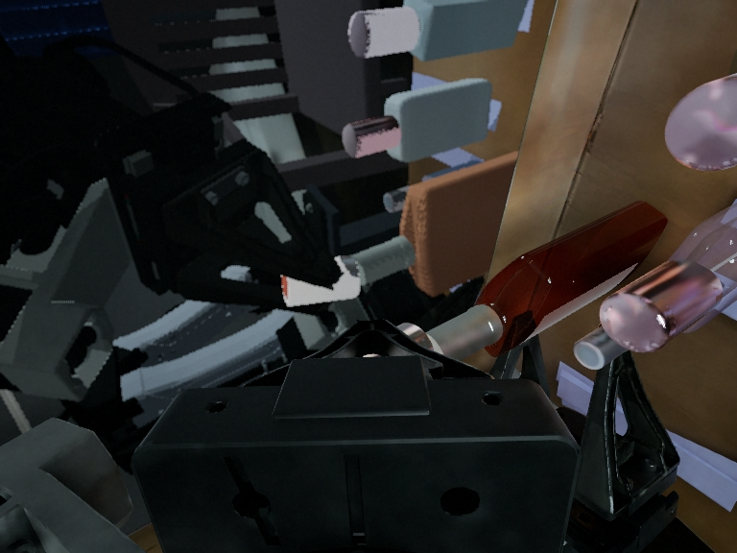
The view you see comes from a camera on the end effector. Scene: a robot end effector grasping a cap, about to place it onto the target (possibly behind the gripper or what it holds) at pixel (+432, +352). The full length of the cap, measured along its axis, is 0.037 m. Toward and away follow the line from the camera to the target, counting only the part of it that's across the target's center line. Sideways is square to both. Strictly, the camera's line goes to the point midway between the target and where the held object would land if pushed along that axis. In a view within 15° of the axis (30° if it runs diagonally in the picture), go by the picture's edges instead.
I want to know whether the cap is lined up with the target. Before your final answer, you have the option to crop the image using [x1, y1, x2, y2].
[360, 290, 460, 390]
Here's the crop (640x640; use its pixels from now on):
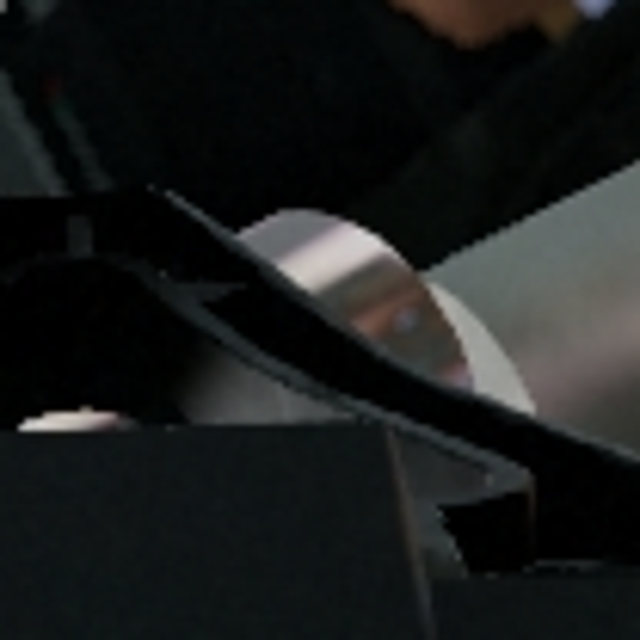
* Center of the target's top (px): (462,401)
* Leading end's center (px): (351,362)
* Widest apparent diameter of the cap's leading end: 338 px
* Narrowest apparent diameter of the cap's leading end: 205 px
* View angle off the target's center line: 64 deg
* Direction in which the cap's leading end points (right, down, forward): [0.73, -0.31, 0.60]
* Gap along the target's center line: 5.6 mm
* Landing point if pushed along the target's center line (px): (416,328)
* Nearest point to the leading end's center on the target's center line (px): (397,436)
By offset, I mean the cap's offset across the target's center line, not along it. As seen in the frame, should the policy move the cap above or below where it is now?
Below
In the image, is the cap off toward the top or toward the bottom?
Top
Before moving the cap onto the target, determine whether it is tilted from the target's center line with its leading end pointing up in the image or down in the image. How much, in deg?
Up, 4 deg
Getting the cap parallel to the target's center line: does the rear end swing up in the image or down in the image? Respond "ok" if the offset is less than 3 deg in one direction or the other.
Up
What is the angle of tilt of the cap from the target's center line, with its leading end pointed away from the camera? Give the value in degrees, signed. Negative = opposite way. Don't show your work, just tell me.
+14
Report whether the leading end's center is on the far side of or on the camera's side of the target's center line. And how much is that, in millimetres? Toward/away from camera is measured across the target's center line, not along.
Far side, 1.0 mm
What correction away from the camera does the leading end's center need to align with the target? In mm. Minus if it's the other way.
-1.0
